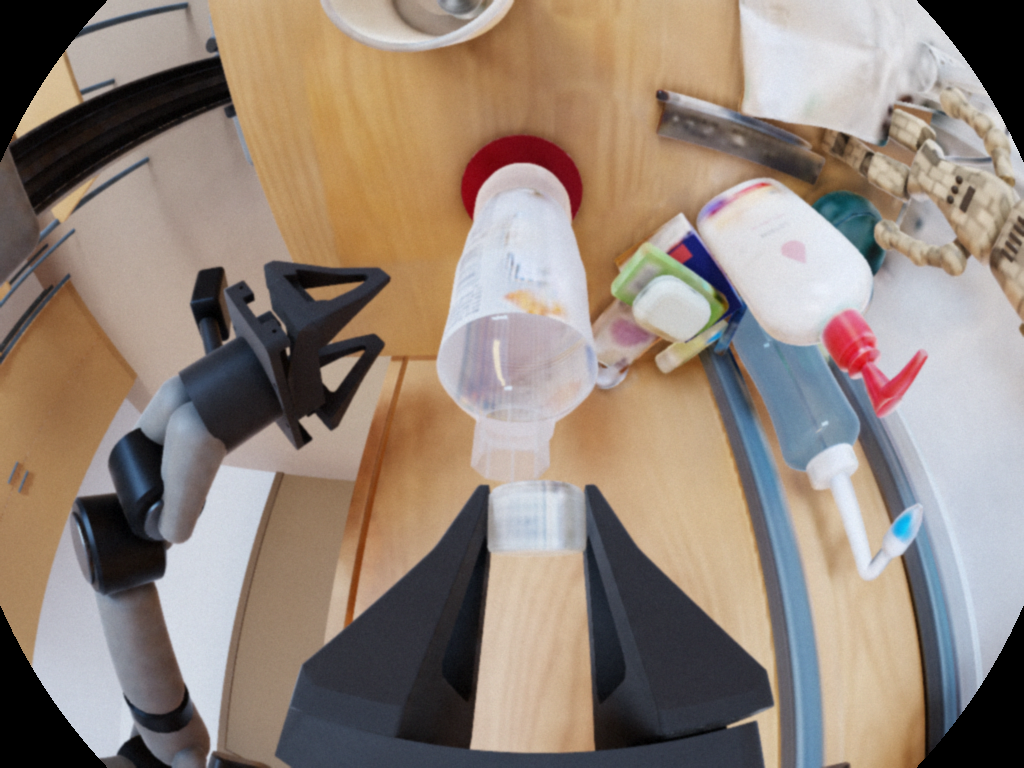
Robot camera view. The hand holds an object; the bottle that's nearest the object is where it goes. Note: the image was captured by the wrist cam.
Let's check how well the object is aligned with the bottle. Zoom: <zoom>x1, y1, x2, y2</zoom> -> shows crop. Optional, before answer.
<zoom>420, 400, 640, 620</zoom>
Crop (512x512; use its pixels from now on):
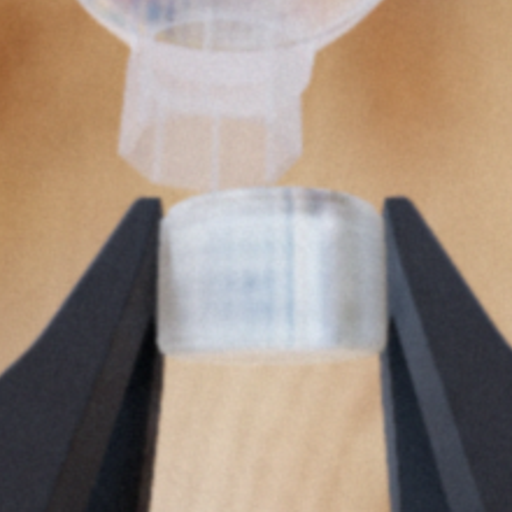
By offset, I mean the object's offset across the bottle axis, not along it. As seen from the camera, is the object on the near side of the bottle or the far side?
far
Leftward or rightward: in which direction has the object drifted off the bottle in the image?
Rightward
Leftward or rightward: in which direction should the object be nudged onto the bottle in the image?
Leftward
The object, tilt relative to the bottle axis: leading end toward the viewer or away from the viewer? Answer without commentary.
toward
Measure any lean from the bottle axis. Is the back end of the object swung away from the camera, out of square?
Yes
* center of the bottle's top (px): (209, 155)
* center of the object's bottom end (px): (271, 211)
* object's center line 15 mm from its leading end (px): (272, 325)
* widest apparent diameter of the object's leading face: 208 px
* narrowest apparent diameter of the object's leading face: 49 px
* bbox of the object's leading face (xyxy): [167, 184, 375, 233]
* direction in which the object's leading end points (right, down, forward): [0.01, -0.87, 0.50]
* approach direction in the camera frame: [0.04, -0.76, 0.65]
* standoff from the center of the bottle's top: 6.5 mm
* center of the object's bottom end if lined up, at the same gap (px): (207, 199)
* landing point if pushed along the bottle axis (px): (272, 168)
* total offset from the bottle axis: 9.0 mm
